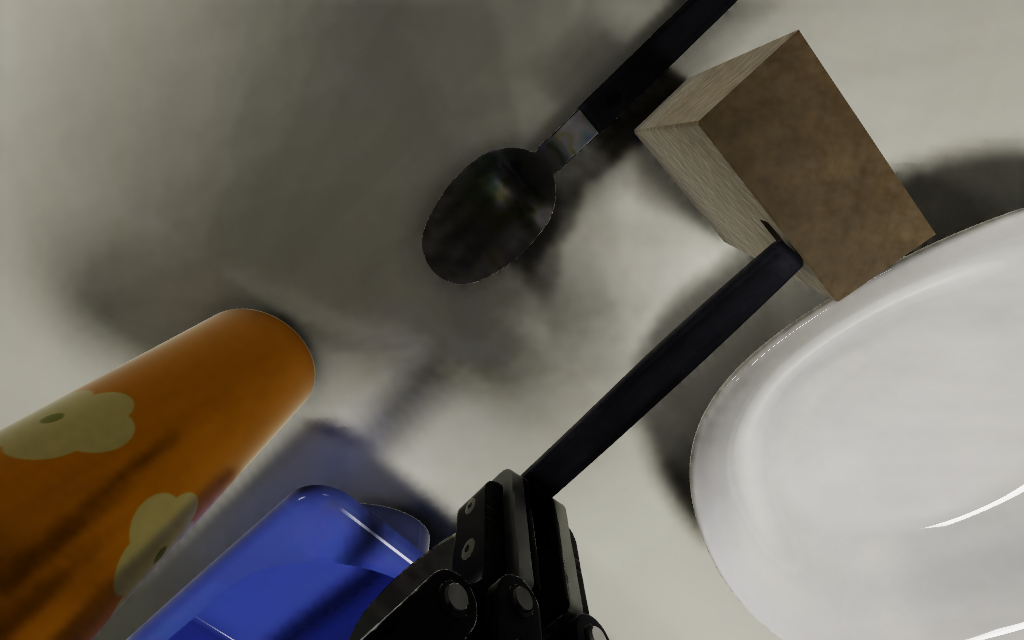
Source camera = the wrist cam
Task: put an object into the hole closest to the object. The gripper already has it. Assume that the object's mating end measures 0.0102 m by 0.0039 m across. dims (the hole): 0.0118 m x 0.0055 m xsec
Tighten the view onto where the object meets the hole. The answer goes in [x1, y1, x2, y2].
[620, 210, 850, 440]
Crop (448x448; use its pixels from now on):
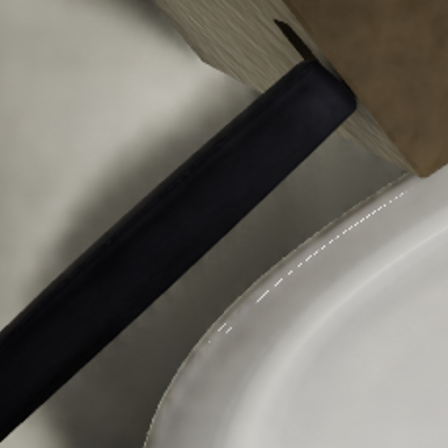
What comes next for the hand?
Tilt the object's rear end 6 degrees up in the image, pivoting on its leading end. Turn it 5 degrees clockwise, as seen from its rear end. Shift the object 4.9 mm up in the image and 3.6 mm away from the camera. Then slide it straight in.
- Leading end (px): (336,78)
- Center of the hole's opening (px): (305,53)
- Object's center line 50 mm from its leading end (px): (52,339)
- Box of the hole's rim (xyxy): [273, 19, 336, 86]
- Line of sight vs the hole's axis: 78 degrees
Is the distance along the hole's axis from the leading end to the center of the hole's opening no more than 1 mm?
Yes
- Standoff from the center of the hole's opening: 0.4 mm
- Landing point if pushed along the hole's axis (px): (338,76)
